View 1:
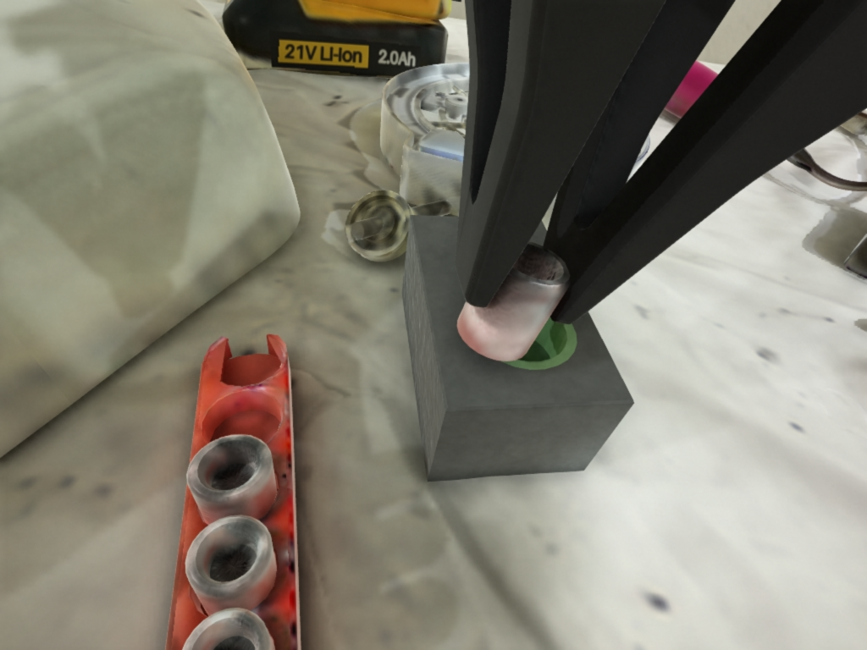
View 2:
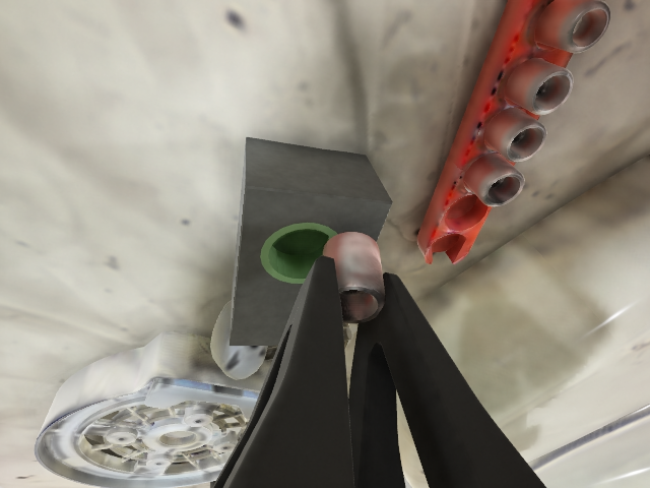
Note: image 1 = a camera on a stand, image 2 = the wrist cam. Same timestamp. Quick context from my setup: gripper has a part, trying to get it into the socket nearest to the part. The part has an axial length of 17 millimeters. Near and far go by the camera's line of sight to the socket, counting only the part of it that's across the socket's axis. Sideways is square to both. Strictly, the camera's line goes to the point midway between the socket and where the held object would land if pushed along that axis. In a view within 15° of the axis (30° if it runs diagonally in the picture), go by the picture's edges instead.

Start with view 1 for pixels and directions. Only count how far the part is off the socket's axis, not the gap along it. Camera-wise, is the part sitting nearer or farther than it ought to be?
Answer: nearer
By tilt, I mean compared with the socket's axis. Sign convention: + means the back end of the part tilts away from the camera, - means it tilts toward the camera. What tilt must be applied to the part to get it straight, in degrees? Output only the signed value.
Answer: -7
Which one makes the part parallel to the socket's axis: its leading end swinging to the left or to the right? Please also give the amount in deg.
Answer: right, 8 degrees
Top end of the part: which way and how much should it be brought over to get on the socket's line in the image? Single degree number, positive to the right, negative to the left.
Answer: -8°
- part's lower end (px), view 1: [493, 333]
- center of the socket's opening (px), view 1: [523, 328]
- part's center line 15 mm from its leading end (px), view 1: [527, 268]
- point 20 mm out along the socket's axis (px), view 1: [553, 251]
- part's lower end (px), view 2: [350, 253]
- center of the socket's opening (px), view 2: [303, 255]
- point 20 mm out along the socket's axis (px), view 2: [313, 314]
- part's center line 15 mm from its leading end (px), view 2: [353, 300]
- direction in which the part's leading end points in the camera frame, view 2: [0.01, -0.65, 0.76]
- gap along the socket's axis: 6.7 mm
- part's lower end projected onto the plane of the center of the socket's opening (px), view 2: [345, 236]
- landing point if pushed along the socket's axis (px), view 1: [485, 357]
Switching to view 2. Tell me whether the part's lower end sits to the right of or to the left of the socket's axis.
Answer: right
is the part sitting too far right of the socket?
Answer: yes
